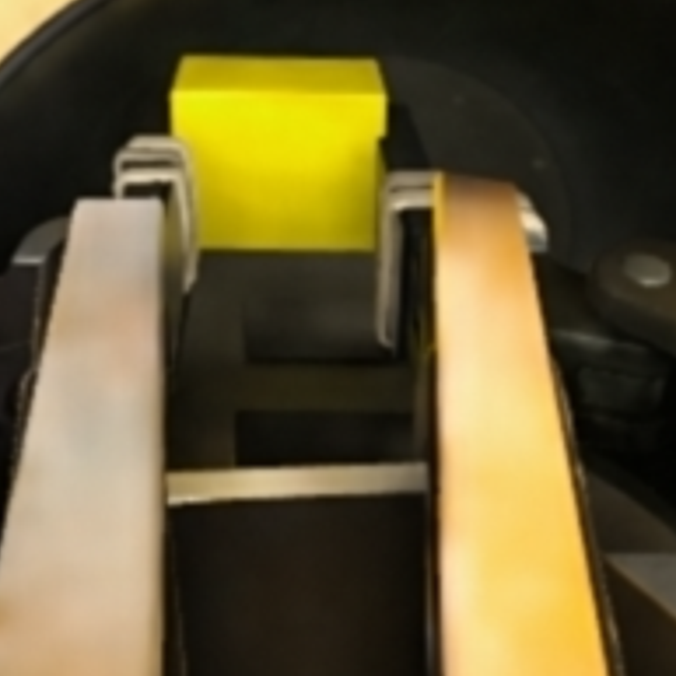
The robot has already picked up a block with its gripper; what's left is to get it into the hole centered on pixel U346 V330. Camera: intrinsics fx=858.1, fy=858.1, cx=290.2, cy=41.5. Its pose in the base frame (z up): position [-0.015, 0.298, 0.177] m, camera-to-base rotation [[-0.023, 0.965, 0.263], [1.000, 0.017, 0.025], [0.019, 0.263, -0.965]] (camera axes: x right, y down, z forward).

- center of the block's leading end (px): (278, 225)
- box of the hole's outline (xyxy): [238, 298, 461, 367]
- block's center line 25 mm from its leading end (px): (281, 90)
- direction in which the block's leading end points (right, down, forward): [-0.02, 0.94, 0.35]
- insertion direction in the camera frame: [-0.02, 0.96, 0.26]
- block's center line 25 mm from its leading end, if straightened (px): (281, 85)
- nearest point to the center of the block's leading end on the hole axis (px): (351, 217)
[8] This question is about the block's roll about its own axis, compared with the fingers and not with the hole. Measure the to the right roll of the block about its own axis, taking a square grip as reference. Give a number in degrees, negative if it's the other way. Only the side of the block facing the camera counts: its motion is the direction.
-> -2
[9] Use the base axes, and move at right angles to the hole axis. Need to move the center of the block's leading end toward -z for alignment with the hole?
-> yes
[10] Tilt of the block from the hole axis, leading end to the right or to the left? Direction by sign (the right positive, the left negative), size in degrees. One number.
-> 0
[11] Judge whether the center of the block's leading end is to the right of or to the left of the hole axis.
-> left
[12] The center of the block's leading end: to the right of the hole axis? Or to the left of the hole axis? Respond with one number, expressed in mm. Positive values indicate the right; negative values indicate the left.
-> -12.4
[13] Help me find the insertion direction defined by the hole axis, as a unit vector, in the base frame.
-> [1.00, 0.00, 0.00]
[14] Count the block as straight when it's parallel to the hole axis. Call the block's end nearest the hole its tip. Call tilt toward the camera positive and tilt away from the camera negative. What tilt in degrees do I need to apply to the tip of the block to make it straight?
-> +5°
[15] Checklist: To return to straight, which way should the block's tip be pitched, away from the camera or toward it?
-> The tip should be pitched 5° toward the camera.
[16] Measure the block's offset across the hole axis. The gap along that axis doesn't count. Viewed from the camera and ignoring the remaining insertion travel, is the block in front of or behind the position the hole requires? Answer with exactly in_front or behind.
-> in_front
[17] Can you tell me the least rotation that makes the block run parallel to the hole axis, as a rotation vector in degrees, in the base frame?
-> [0, -5, 0]
